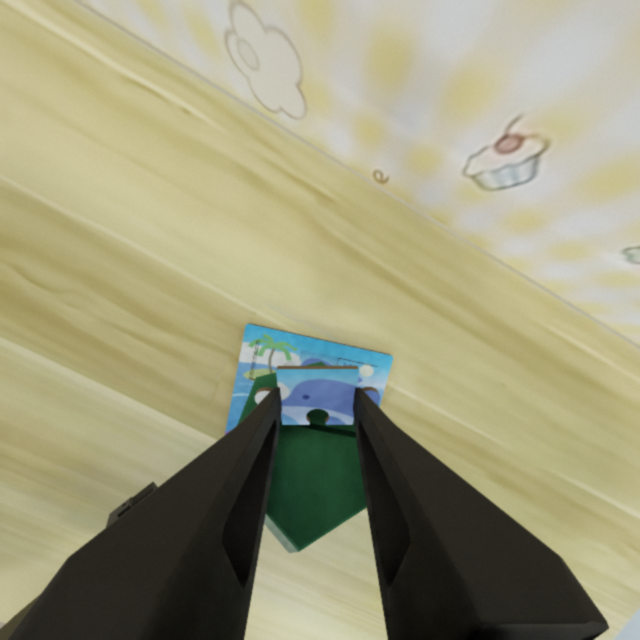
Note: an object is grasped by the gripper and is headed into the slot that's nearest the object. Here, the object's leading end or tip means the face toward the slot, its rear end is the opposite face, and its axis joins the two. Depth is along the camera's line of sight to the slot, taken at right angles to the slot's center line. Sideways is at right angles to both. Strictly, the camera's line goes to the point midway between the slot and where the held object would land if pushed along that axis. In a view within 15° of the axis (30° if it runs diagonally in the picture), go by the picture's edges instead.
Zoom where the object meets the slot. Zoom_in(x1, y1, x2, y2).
zoom_in(200, 300, 420, 520)
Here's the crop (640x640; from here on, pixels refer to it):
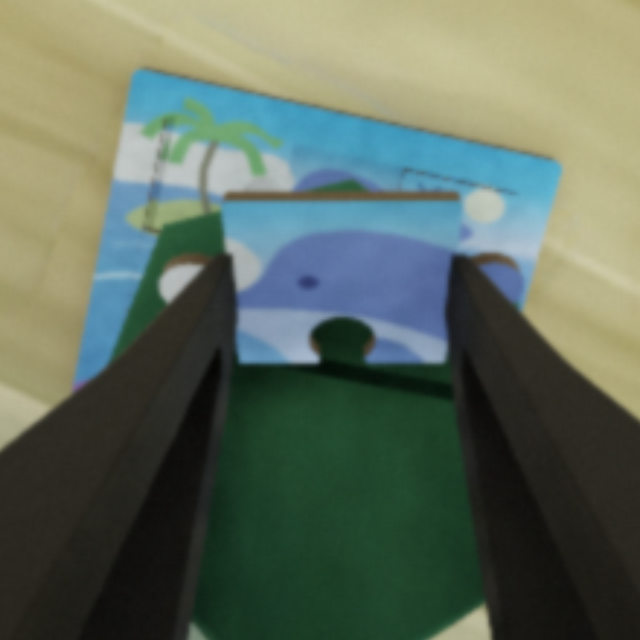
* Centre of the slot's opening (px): (331, 368)
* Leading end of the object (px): (342, 357)
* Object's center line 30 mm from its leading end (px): (342, 239)
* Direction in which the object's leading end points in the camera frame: [0.00, 0.90, 0.44]
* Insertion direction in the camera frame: [-0.20, 0.74, 0.64]
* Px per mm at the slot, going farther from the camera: 4.7
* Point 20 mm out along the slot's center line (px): (350, 326)
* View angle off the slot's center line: 24°
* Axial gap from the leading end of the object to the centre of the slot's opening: 13.9 mm
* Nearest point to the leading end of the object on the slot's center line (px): (343, 340)
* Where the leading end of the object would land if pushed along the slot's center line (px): (329, 385)

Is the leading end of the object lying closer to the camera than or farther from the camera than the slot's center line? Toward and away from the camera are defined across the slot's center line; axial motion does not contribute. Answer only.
Closer

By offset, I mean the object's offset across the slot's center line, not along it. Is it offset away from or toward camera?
Toward

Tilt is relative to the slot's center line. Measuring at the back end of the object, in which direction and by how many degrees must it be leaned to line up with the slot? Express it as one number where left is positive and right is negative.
-16°

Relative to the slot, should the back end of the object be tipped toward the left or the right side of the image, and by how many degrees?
Toward the right side, 16 degrees

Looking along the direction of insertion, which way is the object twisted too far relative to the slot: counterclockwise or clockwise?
counterclockwise

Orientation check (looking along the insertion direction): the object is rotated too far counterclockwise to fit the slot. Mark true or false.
True

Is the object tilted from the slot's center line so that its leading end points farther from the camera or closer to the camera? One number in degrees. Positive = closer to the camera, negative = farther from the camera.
9
